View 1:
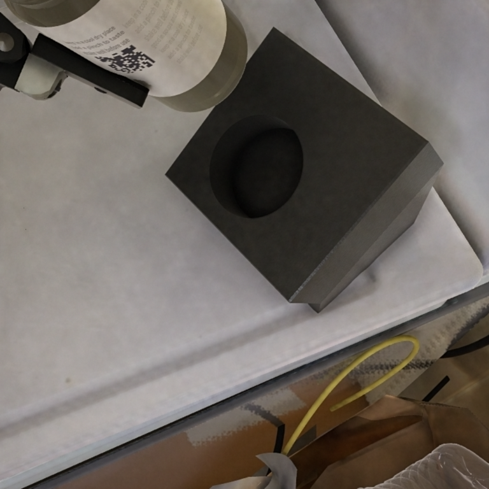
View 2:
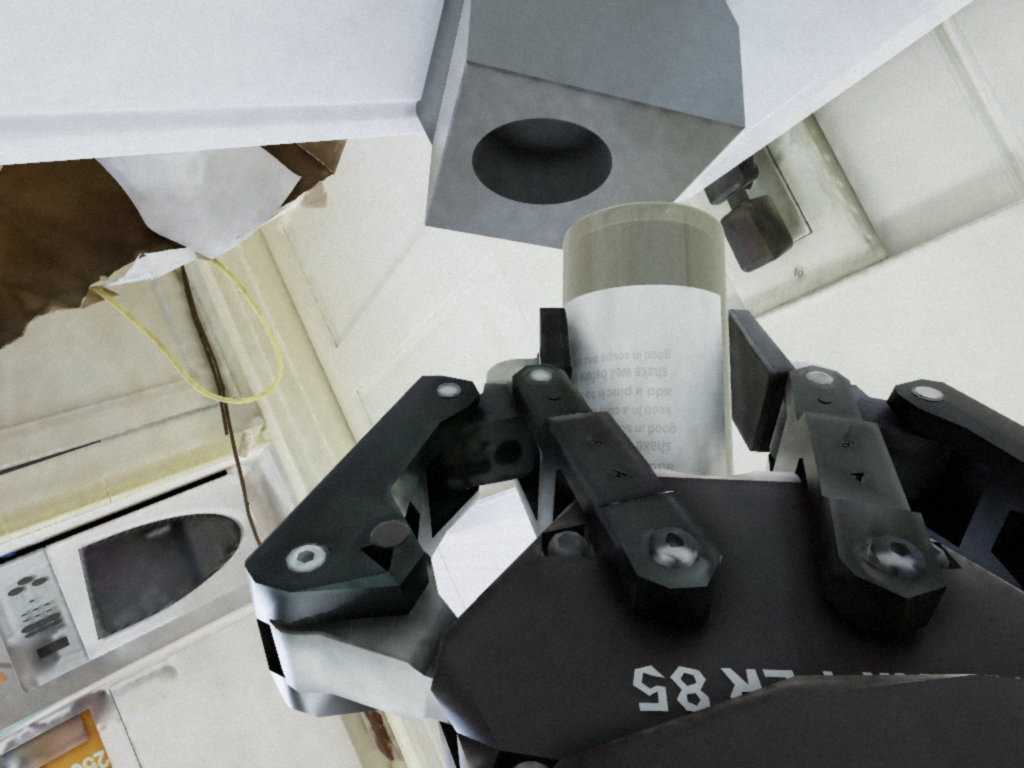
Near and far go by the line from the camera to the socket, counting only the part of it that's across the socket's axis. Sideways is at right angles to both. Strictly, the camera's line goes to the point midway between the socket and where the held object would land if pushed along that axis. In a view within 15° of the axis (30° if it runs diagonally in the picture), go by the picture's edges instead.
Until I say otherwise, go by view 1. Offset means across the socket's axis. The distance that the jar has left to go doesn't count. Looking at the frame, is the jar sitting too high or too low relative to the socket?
Too high
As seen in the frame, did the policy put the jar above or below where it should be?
Above
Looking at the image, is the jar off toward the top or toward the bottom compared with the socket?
It's off toward the top of the image.
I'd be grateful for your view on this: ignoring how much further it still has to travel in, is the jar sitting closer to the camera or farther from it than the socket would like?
farther
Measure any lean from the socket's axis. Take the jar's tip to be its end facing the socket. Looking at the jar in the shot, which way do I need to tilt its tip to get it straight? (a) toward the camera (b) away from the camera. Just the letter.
a
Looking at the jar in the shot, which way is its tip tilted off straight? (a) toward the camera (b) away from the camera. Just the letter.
b
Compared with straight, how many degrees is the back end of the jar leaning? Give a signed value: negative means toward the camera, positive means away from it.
-5°
